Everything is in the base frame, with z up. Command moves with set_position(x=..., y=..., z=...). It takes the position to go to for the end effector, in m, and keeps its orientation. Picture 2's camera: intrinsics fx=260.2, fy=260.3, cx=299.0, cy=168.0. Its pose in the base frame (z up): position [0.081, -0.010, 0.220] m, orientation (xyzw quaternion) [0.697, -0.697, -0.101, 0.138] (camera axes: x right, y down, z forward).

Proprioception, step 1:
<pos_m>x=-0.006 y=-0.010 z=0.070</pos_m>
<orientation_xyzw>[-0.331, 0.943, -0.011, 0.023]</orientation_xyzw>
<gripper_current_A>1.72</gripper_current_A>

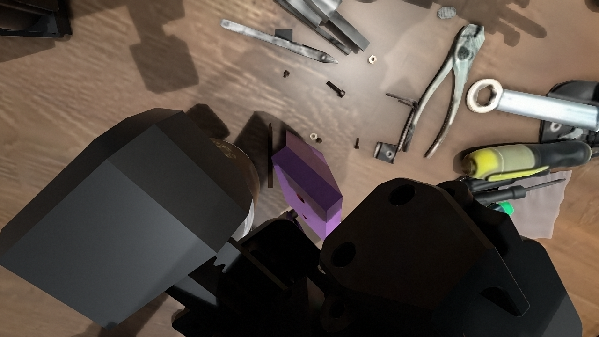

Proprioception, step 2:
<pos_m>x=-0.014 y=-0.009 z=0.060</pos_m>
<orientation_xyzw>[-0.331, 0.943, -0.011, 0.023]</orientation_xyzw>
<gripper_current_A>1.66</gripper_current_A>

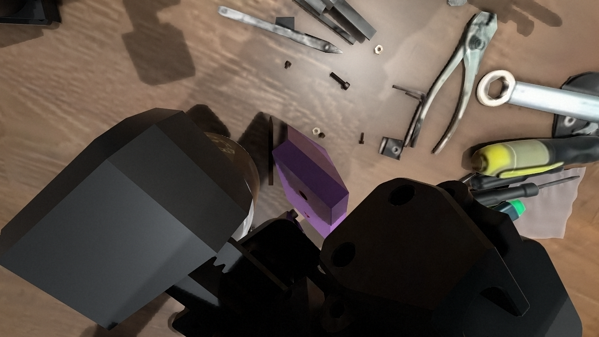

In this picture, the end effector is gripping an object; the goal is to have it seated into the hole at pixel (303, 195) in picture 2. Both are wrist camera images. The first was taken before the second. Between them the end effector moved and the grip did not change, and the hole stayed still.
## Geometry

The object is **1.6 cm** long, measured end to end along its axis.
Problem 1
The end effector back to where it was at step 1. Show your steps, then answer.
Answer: Now at x=-0.014 y=-0.009 z=0.060
Move by x=0.008 y=-0.001 z=0.010
x: -0.014 + 0.008 = -0.006
y: -0.009 - 0.001 = -0.010
z: 0.060 + 0.010 = 0.070
Answer: set_position(x=-0.006, y=-0.010, z=0.070)
